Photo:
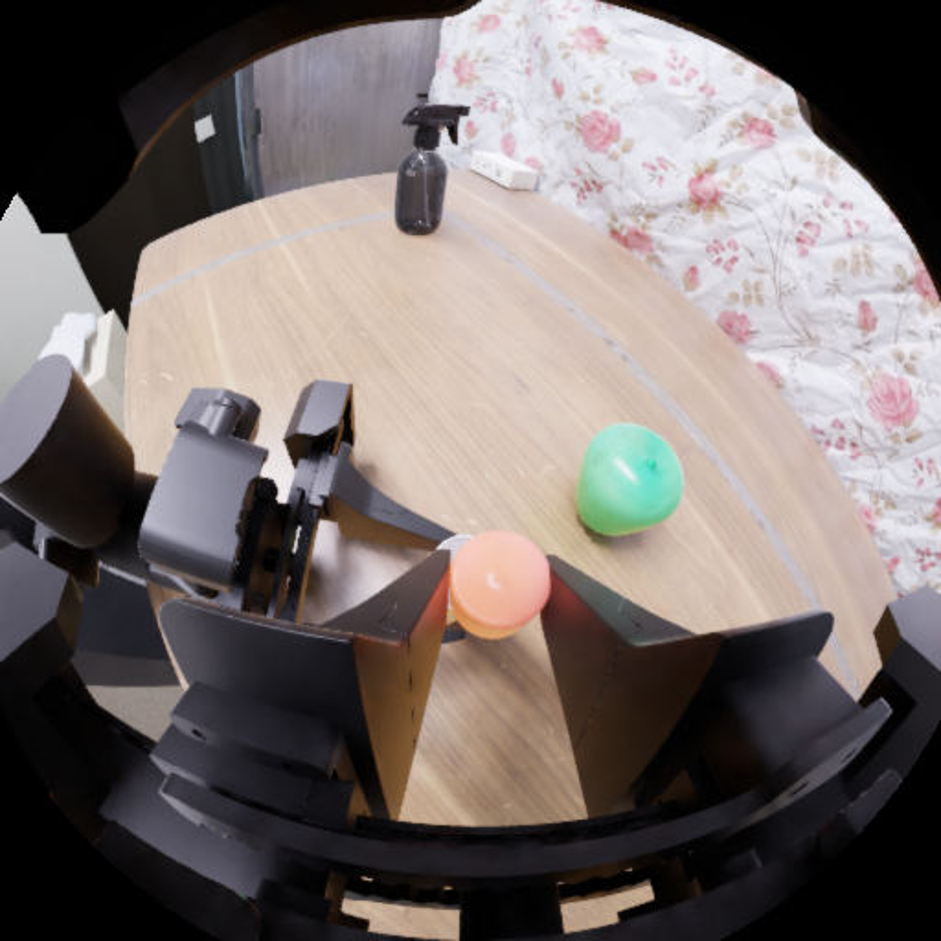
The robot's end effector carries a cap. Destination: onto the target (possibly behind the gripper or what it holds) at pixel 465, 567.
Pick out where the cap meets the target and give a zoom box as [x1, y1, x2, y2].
[350, 480, 600, 730]
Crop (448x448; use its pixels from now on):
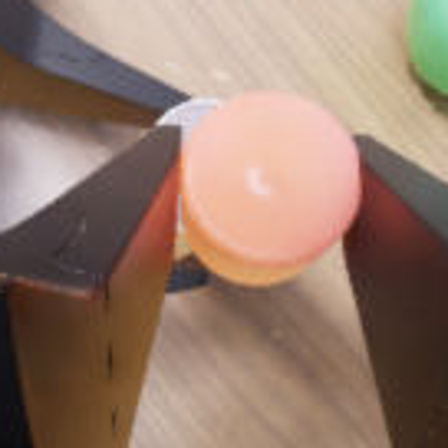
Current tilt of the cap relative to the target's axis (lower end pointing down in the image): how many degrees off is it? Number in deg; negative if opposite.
3
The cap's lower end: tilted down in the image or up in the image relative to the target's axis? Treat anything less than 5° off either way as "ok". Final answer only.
ok
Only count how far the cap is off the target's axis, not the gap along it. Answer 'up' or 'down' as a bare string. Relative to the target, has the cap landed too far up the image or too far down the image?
down
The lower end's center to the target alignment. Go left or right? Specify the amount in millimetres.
Left, 7.2 mm
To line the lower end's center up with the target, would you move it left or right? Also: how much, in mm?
Left, 7.2 mm
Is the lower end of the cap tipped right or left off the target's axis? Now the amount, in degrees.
Right, 8°
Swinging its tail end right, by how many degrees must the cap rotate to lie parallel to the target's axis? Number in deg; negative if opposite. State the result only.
8
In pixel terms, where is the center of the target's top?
[209, 157]
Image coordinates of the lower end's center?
[257, 210]
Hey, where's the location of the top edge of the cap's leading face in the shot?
[255, 138]
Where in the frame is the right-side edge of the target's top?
[270, 159]
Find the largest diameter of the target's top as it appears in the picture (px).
126 px
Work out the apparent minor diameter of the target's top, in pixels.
117 px
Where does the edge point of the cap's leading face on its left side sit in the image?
[180, 210]
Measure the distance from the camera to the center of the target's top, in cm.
13.0 cm
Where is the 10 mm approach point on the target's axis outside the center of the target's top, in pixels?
[217, 145]
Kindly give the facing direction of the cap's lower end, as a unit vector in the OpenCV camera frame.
[-0.03, 0.53, 0.85]
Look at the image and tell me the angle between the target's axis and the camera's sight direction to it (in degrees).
16°
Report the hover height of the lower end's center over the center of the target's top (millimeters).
10.1 mm
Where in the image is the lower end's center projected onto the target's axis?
[217, 145]
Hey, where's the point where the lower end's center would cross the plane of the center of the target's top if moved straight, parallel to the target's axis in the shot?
[246, 218]
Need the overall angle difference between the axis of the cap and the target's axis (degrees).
8°
